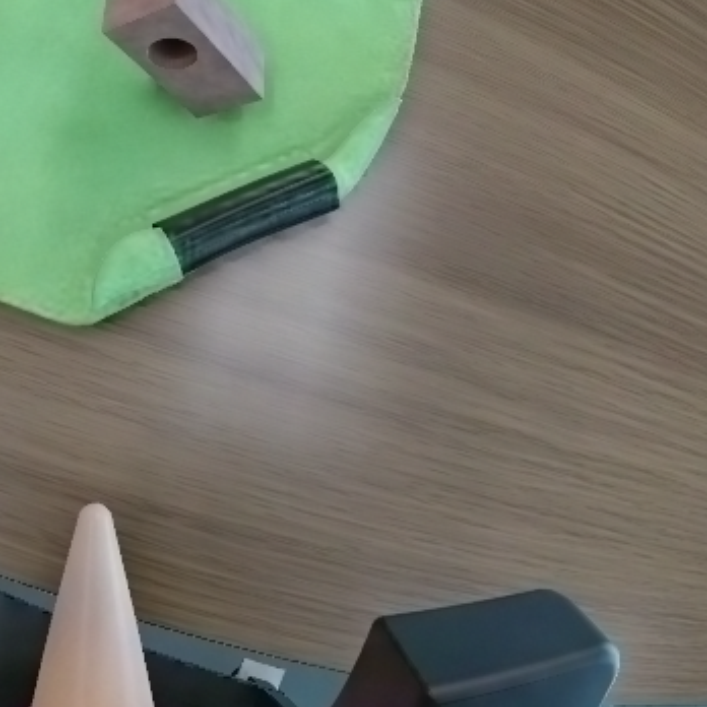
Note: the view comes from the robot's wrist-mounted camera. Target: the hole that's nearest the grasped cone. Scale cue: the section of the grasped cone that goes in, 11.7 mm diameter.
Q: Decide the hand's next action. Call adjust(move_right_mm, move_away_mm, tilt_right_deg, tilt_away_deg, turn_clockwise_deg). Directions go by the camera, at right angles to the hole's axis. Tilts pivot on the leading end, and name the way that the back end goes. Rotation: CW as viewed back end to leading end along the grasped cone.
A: adjust(8.1, 0.5, -4, -16, 0)
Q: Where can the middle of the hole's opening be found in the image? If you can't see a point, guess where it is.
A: [172, 54]
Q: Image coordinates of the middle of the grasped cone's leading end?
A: [95, 503]
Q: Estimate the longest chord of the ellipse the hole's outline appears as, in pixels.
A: 51 px
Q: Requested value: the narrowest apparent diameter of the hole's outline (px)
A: 31 px
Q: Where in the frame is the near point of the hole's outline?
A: [174, 38]
